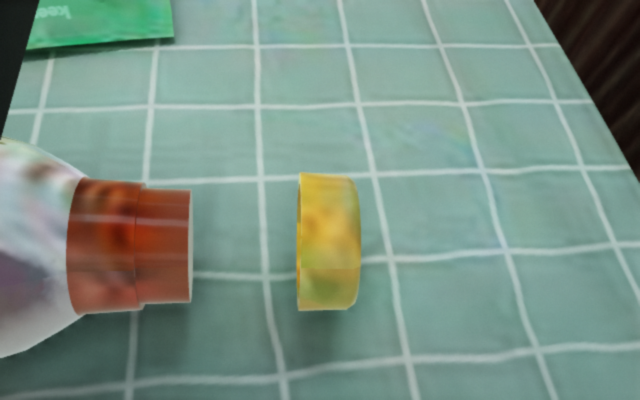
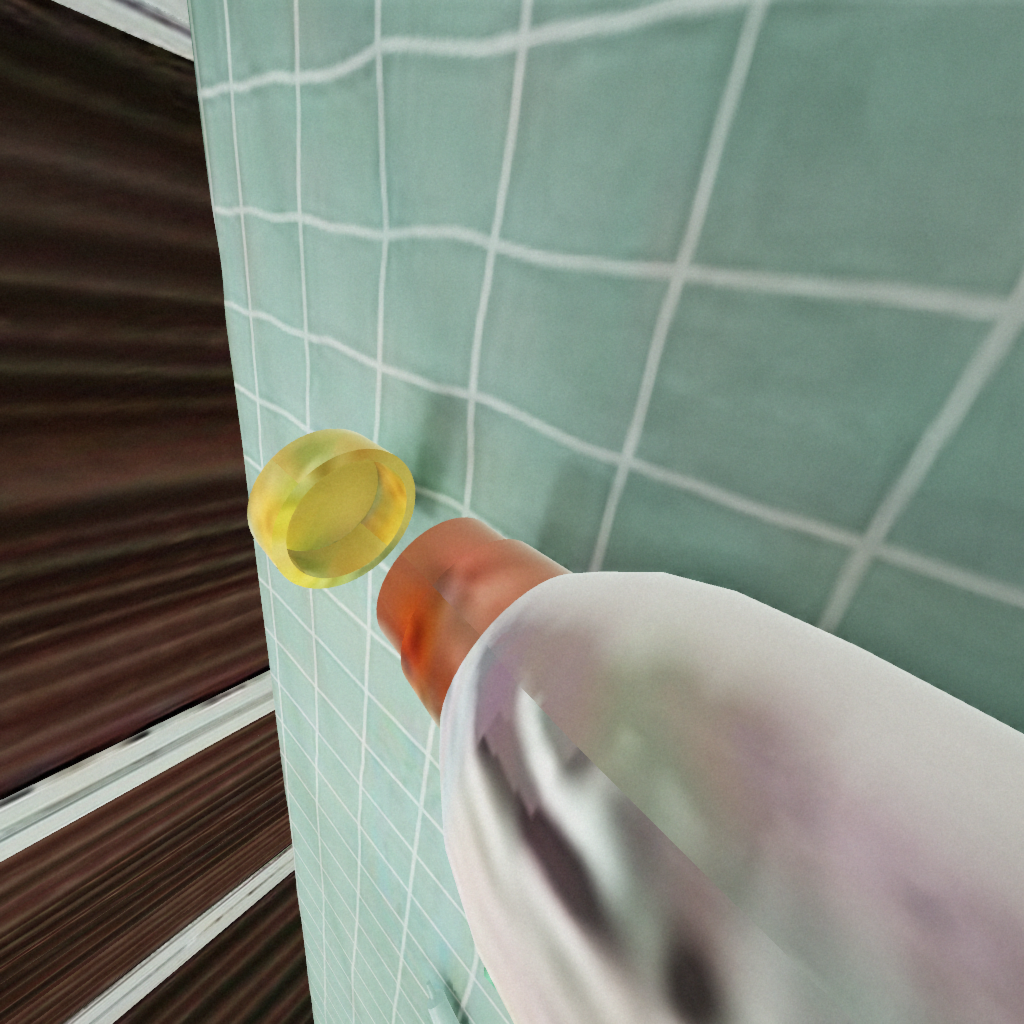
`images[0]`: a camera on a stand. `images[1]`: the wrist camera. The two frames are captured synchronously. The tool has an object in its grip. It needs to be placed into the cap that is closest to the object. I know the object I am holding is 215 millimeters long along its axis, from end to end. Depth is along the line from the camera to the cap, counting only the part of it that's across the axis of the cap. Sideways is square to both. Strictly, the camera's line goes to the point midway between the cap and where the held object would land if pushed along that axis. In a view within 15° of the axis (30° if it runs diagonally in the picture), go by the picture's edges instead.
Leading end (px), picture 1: [192, 245]
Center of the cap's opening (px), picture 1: [299, 240]
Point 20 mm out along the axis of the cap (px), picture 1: [234, 240]
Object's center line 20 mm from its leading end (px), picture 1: [122, 246]
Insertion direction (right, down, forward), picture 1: [1.00, 0.01, 0.09]
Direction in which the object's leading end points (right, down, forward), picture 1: [0.97, 0.01, 0.25]
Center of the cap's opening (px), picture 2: [352, 521]
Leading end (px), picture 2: [442, 582]
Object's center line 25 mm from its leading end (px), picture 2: [512, 646]
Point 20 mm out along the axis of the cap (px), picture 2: [398, 559]
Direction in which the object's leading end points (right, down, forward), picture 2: [-0.67, -0.42, 0.62]
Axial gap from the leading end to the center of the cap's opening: 33.1 mm
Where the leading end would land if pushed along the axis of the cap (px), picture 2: [362, 517]
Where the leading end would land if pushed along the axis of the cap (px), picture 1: [298, 245]

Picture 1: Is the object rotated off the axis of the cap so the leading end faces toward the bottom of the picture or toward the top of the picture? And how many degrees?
1° up

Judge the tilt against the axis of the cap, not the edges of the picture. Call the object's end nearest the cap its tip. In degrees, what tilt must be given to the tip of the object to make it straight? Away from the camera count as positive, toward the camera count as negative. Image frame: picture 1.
-9°

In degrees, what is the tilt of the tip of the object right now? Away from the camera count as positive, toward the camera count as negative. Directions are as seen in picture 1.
+9°

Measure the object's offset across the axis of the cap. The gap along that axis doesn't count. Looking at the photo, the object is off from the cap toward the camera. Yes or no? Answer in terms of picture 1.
No

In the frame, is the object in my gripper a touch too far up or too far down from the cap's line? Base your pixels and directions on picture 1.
down

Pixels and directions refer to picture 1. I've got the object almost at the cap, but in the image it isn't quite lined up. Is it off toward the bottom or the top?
bottom

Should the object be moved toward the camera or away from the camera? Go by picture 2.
toward the camera
